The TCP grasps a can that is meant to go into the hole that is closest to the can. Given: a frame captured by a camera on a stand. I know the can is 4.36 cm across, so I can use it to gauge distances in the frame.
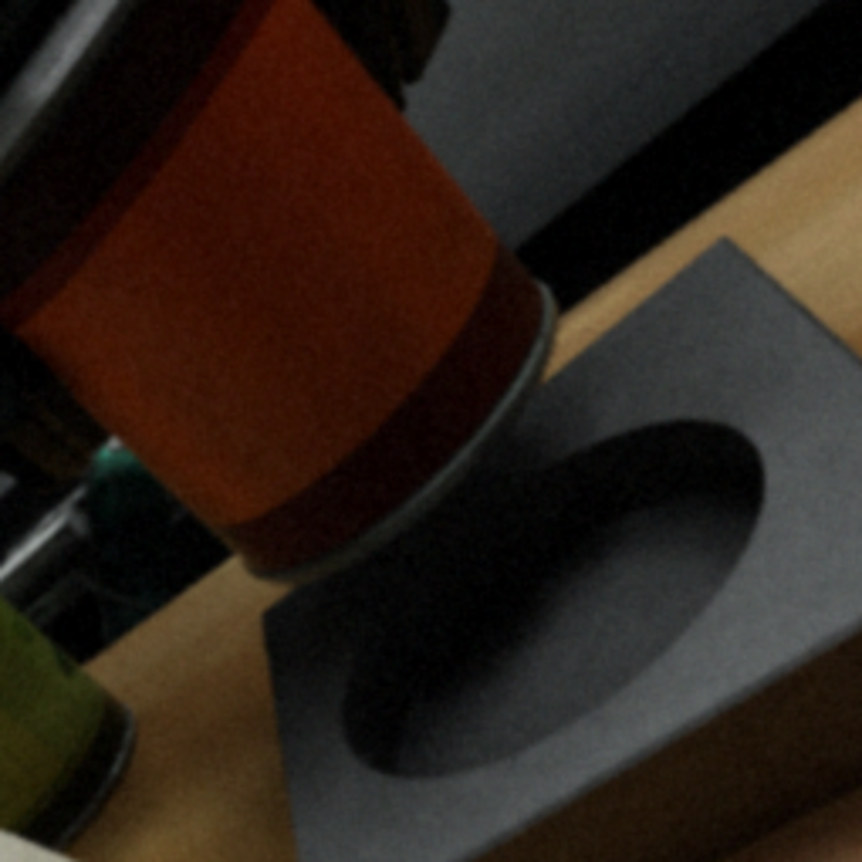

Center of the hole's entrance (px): [526, 602]
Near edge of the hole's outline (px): [611, 697]
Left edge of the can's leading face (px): [253, 574]
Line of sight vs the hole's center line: 58°
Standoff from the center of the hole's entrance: 12.2 mm
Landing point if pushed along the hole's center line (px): [448, 507]
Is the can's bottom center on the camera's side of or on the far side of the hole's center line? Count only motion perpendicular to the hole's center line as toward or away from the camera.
Far side
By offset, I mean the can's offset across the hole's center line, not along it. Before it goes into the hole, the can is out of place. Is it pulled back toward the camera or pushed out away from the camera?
Pushed out
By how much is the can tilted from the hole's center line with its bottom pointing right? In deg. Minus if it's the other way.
0
